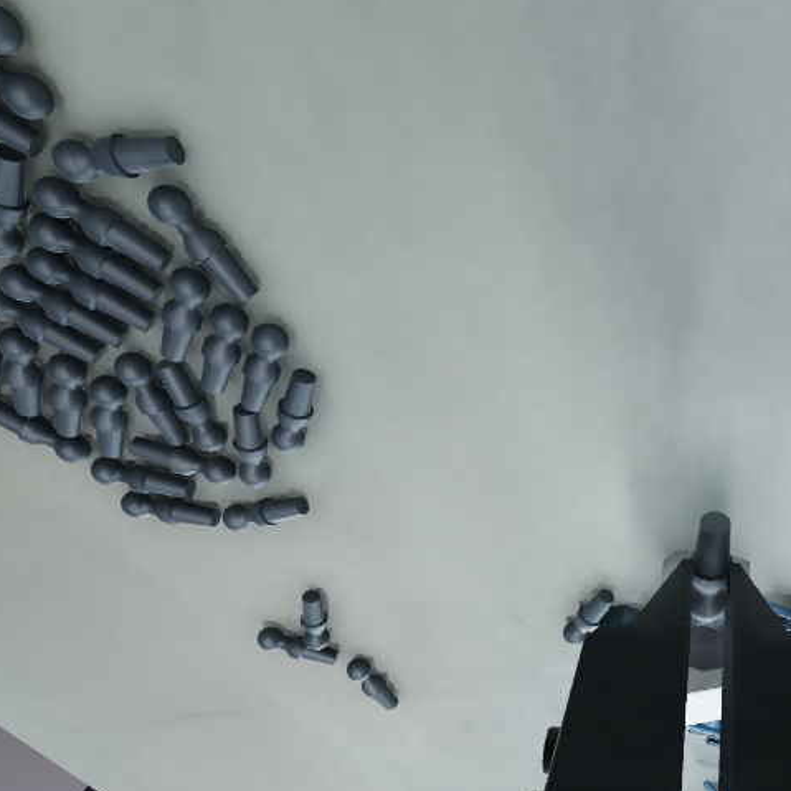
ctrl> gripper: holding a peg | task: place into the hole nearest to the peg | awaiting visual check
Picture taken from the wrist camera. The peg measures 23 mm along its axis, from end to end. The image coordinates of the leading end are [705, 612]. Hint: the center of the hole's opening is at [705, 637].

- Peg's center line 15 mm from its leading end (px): [711, 556]
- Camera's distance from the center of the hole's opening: 14.8 cm
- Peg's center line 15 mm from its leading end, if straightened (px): [709, 582]
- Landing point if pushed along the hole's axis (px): [702, 632]

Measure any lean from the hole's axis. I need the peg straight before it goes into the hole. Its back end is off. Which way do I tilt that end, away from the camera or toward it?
Toward the camera.

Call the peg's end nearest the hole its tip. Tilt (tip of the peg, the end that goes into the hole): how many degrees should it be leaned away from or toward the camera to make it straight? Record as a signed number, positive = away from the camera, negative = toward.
18°

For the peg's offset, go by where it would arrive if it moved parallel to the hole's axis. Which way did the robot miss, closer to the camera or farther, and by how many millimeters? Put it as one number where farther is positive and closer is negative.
+0.8 mm

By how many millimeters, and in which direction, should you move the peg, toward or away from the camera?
0.8 mm toward the camera

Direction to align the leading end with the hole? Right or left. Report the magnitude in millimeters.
0.5 mm right

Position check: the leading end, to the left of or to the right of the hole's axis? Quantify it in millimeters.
0.5 mm left
